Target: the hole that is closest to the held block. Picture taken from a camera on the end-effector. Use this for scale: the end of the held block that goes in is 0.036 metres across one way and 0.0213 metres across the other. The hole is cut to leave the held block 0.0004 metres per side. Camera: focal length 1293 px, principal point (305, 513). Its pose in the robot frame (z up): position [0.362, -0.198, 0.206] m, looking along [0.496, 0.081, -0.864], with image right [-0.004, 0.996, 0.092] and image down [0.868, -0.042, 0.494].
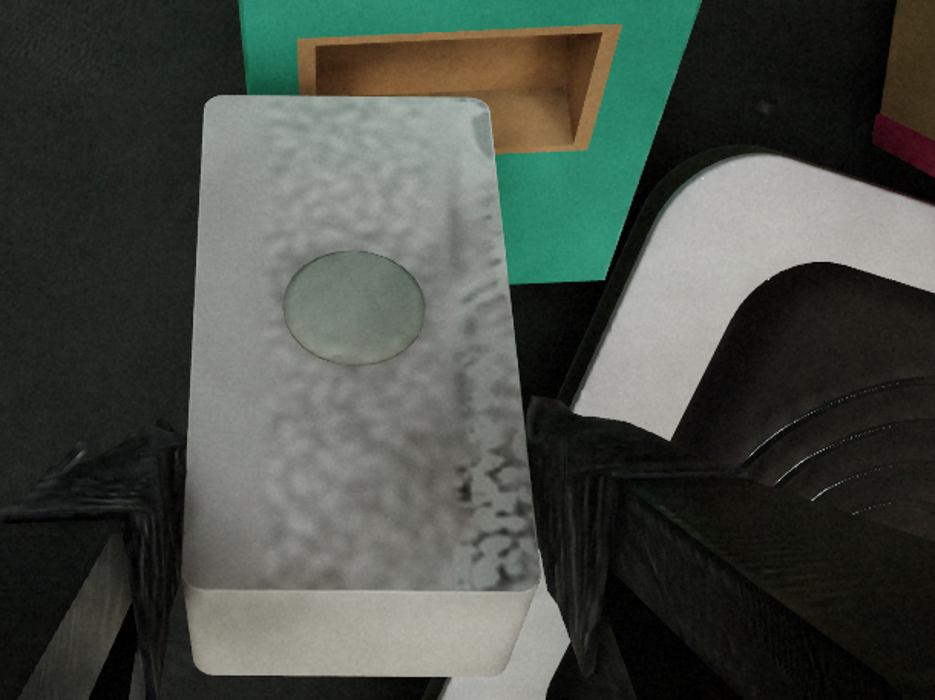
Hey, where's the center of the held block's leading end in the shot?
(343, 157)

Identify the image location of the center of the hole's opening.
(451, 98)

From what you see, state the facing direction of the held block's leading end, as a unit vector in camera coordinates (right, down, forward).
[0.00, -0.86, 0.50]

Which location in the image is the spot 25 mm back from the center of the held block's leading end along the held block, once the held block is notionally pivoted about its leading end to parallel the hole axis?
(353, 318)

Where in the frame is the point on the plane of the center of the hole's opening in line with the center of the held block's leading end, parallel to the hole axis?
(340, 105)

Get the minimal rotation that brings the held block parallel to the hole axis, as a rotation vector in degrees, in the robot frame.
[-2, 7, 2]

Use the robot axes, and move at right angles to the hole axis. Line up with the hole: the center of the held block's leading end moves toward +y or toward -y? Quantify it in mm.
15.0 mm +y

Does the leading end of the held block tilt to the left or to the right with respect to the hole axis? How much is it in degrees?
1° right

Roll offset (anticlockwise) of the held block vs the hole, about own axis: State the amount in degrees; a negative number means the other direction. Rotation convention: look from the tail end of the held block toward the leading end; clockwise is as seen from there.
-2

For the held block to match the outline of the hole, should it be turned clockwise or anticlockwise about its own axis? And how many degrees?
2° anticlockwise

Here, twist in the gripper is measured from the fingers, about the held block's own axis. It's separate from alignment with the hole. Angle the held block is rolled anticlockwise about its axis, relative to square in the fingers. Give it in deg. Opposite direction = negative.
-1

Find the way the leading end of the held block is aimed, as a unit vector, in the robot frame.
[-0.50, 0.08, -0.86]

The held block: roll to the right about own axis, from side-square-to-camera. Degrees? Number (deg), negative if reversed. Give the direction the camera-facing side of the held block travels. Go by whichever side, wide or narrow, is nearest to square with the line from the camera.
3

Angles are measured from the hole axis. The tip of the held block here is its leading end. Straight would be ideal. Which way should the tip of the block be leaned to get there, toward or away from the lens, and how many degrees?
Toward the lens, 8°

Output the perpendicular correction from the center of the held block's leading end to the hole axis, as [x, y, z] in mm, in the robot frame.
[-1.1, 15.0, 1.5]

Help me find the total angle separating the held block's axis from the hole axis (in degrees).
8
